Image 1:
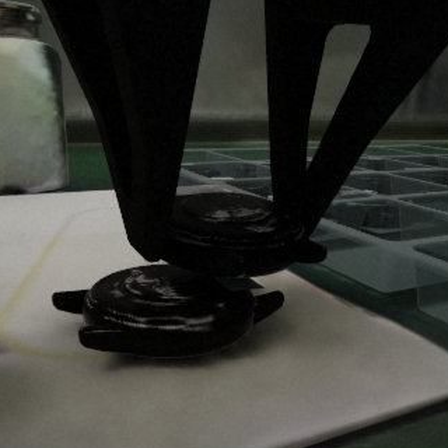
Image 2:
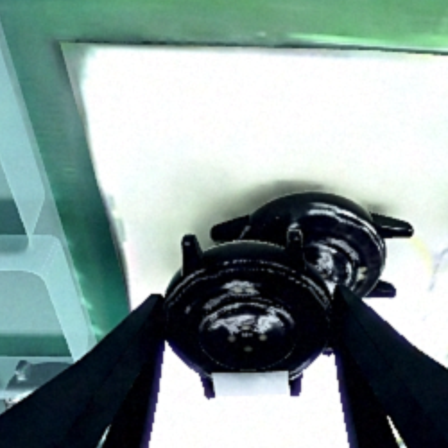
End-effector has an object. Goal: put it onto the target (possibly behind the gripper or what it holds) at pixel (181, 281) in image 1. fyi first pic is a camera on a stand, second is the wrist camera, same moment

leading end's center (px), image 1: (222, 247)
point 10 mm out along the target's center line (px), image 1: (181, 244)
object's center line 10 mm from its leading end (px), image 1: (226, 213)
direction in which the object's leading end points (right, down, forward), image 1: [-0.11, 0.91, 0.40]
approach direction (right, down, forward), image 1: [-0.04, 0.95, 0.31]
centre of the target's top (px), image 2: (300, 274)
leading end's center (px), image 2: (247, 304)
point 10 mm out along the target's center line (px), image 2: (304, 302)
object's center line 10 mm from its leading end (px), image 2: (247, 331)
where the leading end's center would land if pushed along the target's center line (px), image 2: (247, 286)
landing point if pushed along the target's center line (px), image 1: (222, 268)
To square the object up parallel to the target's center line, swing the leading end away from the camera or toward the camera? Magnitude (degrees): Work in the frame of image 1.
6 degrees toward
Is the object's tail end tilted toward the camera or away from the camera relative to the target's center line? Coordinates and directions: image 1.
toward
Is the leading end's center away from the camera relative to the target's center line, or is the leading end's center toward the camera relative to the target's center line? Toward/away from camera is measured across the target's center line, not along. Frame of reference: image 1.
away
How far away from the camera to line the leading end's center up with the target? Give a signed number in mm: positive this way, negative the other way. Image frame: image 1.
-11.0
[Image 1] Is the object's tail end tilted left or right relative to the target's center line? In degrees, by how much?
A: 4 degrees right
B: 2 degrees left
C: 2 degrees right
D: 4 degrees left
A
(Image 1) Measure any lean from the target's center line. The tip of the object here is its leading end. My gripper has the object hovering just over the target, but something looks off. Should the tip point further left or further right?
Further right.
